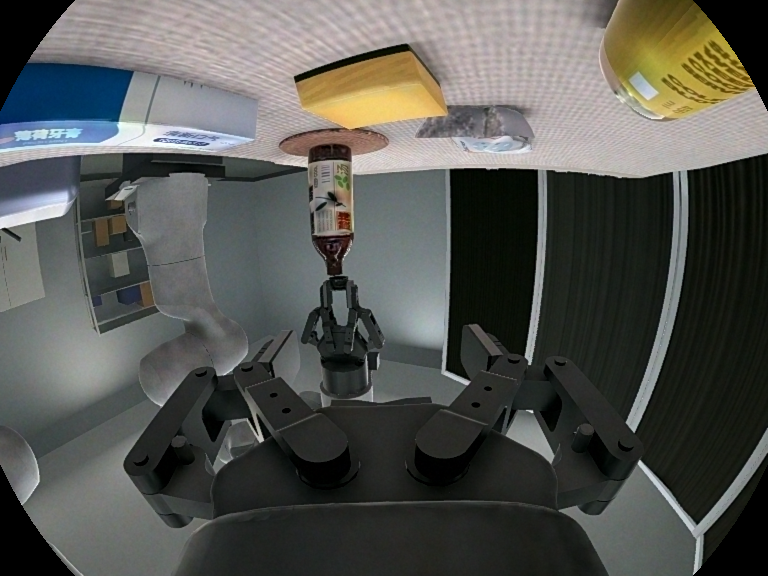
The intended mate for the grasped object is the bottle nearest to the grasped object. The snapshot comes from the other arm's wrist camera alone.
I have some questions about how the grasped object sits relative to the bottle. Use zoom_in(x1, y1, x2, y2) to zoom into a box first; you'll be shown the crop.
zoom_in(280, 240, 380, 340)
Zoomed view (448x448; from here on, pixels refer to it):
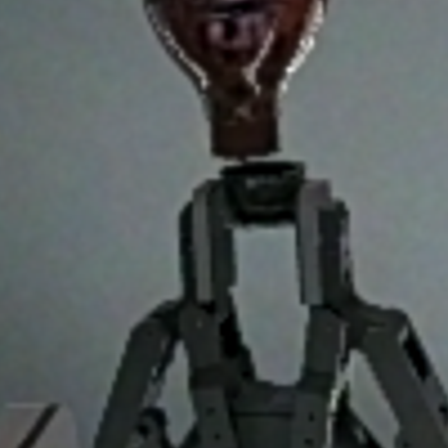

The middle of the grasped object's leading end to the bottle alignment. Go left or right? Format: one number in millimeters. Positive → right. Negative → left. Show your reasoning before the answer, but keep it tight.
Leading end at (262, 169), bottle at (245, 153)
Gap along the axis ≈ 4.9 mm
Pushed straight on, it lands at (261, 154)
Its miss has a component of 15.9 px right
Scale that way ≈ 3.02 px/mm
Offset = 15.9 / 3.02 = 5.3 mm
=> -5.3
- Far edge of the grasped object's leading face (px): (261, 160)
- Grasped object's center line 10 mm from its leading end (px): (264, 198)
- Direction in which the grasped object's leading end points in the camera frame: [-0.03, -0.97, -0.24]
